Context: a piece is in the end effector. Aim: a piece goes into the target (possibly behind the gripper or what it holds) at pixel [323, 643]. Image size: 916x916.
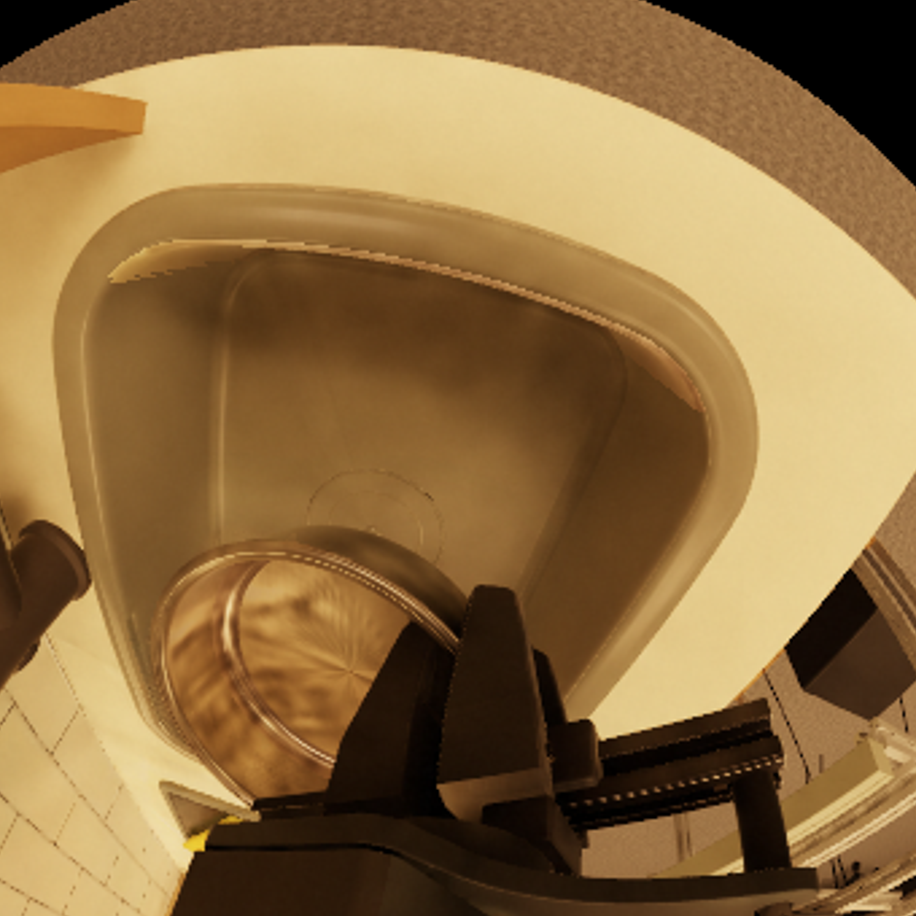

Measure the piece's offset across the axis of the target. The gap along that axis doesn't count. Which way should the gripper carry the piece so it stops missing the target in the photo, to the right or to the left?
It should carry it to the left.
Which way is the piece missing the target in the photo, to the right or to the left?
It's missing it to the right.
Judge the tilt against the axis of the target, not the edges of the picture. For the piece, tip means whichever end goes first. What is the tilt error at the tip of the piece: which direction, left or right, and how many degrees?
Right, 12°
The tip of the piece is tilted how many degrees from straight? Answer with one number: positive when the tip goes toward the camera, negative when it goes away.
-8°
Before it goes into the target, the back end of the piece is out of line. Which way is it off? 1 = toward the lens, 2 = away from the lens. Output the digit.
1
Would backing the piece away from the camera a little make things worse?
No
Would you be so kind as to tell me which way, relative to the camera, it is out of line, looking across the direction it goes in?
Toward the camera
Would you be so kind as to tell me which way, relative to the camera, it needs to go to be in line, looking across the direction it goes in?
Away from the camera
